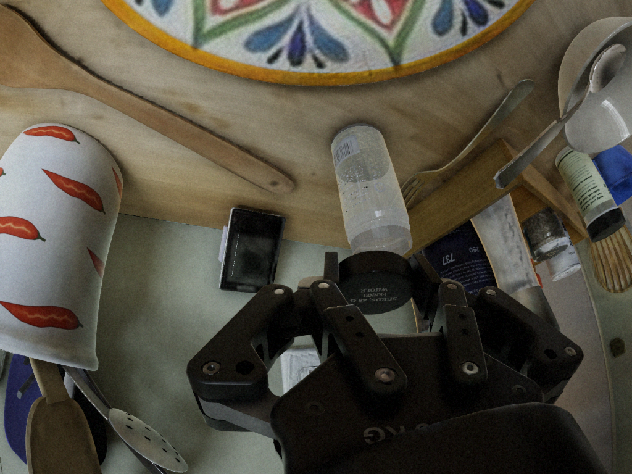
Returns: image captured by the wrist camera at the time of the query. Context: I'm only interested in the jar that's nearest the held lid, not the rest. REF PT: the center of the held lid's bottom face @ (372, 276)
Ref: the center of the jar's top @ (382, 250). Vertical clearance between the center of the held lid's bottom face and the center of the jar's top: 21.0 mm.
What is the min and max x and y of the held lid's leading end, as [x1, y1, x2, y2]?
[332, 250, 411, 297]

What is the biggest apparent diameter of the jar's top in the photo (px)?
61

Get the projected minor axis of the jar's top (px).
24

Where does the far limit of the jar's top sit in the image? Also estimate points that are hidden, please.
(384, 261)

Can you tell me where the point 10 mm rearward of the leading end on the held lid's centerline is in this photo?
(373, 290)

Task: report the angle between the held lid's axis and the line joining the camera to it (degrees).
55

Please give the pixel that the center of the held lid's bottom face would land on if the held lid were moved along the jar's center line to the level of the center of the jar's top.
(366, 244)

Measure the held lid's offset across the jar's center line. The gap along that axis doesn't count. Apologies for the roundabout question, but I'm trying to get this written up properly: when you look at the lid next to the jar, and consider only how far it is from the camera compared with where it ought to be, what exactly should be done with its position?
Move it farther from the camera

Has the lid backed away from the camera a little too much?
No

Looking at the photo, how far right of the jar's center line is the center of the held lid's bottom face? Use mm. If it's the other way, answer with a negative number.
-10

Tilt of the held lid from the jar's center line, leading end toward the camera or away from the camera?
away

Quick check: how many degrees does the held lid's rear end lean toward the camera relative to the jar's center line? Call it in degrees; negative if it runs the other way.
+17

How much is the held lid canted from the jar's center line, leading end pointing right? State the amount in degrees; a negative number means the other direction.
+4

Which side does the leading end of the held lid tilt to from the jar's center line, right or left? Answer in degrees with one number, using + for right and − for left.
+4
